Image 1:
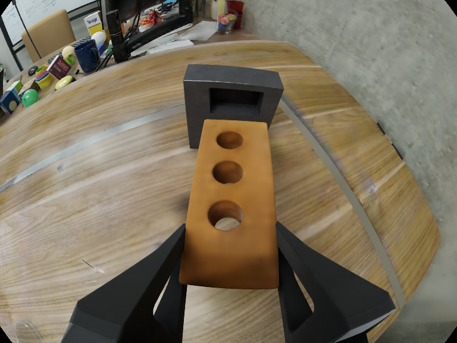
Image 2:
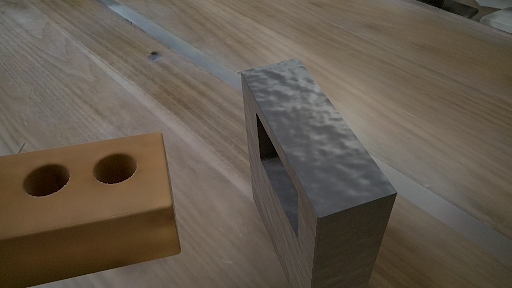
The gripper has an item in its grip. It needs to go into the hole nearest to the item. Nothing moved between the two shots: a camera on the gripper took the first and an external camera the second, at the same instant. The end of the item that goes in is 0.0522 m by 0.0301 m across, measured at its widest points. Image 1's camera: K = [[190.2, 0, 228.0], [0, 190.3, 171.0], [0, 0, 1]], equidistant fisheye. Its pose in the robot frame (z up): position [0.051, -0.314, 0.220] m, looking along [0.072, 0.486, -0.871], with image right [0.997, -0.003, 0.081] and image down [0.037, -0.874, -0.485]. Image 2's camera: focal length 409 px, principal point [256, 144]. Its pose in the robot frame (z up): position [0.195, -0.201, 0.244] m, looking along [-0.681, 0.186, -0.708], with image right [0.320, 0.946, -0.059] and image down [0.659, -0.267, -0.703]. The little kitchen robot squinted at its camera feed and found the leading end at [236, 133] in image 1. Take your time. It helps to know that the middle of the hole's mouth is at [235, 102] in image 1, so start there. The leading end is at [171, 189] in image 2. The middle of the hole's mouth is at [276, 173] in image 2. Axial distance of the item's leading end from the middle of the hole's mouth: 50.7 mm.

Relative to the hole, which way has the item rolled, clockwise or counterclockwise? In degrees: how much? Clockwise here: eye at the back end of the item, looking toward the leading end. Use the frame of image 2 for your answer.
5 degrees counterclockwise
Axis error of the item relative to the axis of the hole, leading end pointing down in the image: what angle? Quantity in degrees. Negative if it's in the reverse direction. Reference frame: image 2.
6
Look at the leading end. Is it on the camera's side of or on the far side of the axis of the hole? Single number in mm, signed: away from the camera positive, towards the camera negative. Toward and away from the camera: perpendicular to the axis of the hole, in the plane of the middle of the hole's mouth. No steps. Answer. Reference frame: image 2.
-5.5
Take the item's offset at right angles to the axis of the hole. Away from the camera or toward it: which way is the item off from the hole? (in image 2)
toward
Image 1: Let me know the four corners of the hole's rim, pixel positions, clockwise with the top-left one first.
[209, 87], [266, 92], [258, 116], [208, 113]
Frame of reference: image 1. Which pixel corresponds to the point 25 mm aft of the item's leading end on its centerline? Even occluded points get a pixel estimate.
[235, 156]
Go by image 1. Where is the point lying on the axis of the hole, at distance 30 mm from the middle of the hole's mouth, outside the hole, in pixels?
[236, 123]
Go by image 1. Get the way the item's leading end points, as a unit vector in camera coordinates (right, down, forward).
[0.06, -0.82, 0.56]
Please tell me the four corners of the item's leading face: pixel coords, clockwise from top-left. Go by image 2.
[161, 130], [170, 174], [181, 254], [173, 208]
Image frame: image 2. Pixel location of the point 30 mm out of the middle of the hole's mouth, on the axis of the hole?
[218, 191]
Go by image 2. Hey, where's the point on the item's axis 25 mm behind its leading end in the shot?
[115, 199]
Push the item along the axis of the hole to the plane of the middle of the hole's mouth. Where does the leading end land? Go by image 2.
[274, 159]
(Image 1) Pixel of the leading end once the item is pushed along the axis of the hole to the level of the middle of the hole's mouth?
[234, 96]
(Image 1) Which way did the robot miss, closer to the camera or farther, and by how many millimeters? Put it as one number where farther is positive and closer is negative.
-9.0 mm
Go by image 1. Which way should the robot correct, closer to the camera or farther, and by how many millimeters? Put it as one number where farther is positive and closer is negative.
+9.0 mm
